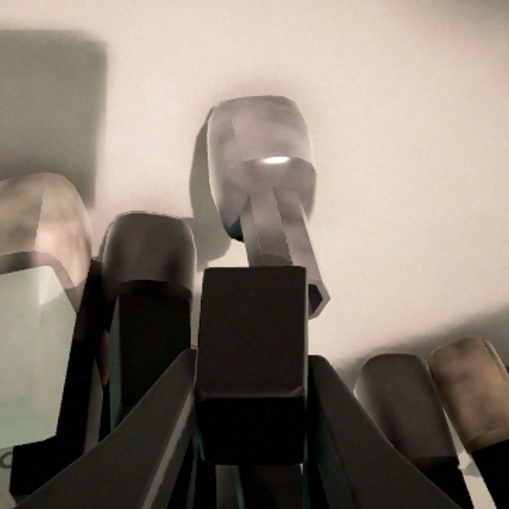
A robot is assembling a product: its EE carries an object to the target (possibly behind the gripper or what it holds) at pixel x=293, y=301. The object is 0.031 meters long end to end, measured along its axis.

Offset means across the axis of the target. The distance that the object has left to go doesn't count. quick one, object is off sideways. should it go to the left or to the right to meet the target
to the right

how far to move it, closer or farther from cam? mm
farther, 4.7 mm

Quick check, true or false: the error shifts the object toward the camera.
True

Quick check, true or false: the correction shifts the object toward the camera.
False

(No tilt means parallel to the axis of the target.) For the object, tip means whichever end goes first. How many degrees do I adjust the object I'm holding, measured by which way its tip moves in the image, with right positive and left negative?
-7°

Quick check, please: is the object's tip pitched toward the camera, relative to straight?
No

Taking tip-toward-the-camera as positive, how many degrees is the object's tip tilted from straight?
-14 degrees

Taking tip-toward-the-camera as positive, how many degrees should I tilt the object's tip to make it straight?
14 degrees

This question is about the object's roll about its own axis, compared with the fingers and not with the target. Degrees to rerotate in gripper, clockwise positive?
+5°

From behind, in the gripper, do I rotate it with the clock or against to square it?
with

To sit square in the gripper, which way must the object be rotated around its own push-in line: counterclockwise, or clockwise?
It must be rotated clockwise, by 5 degrees.
